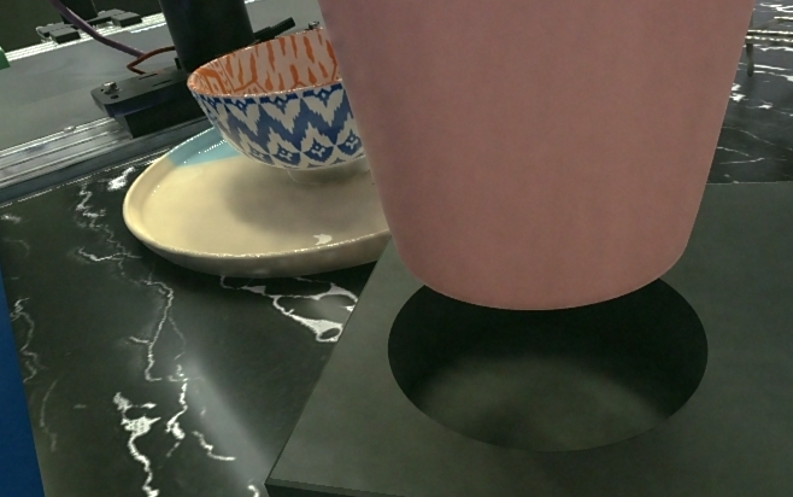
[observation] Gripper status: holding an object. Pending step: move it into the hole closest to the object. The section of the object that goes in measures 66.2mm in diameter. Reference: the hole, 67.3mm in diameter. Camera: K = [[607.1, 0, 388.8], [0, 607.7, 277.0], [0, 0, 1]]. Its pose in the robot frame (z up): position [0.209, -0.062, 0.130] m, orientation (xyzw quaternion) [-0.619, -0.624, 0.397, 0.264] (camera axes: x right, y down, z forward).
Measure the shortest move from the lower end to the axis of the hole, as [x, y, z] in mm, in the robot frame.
[9.7, -0.9, 0.0]

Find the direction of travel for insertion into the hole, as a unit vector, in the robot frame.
[0.00, 0.00, -1.00]

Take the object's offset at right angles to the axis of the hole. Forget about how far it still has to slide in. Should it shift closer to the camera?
Yes

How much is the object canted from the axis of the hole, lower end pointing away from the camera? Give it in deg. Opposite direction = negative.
-0.2

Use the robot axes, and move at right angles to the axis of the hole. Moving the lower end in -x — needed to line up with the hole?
no
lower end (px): (534, 228)
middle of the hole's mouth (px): (537, 329)
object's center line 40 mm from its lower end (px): (527, 34)
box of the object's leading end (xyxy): [397, 168, 688, 313]
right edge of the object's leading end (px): (686, 219)
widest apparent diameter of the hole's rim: 319 px
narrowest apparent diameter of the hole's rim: 201 px
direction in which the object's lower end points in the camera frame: [0.16, 0.82, 0.54]
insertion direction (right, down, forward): [0.16, 0.82, 0.55]
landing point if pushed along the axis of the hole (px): (537, 303)
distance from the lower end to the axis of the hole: 10 mm
